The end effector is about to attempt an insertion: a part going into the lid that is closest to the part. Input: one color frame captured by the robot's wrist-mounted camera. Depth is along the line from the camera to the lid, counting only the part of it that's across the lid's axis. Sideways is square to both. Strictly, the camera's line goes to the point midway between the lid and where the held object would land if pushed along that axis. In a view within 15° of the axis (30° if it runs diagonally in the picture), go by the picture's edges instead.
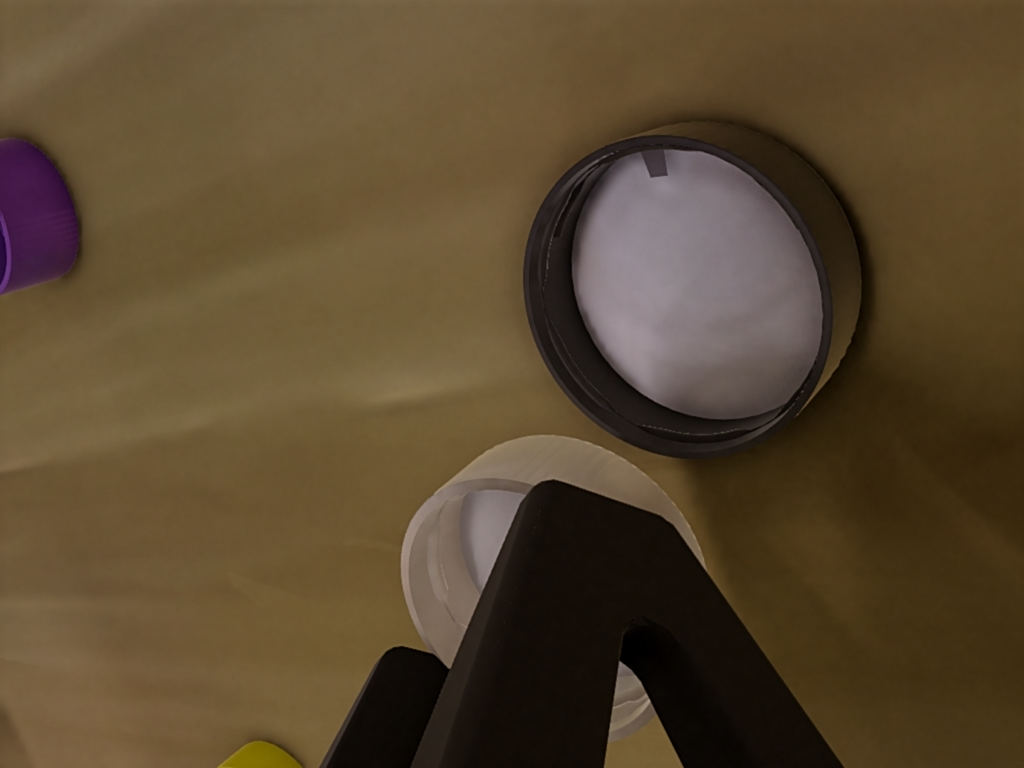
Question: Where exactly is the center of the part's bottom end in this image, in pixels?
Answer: (576, 560)

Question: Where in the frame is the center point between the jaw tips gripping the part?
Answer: (513, 590)

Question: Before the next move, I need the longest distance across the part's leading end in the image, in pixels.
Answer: 288

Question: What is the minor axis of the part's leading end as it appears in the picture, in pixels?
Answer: 212

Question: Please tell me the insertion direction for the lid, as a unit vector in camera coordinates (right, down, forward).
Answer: [0.54, -0.34, 0.77]

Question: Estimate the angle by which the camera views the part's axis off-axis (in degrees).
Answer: 42

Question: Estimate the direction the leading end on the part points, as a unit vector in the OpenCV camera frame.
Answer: [0.48, -0.38, 0.79]

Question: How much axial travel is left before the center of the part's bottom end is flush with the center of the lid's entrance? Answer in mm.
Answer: 34.2 mm

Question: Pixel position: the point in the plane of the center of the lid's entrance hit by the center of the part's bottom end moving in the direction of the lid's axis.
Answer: (703, 438)

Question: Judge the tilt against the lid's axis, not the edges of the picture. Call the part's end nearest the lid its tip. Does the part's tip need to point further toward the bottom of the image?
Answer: Yes

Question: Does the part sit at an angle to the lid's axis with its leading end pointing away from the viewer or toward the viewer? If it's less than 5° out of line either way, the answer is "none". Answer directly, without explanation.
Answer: none

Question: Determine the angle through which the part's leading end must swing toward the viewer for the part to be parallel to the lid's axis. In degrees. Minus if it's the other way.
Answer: 1
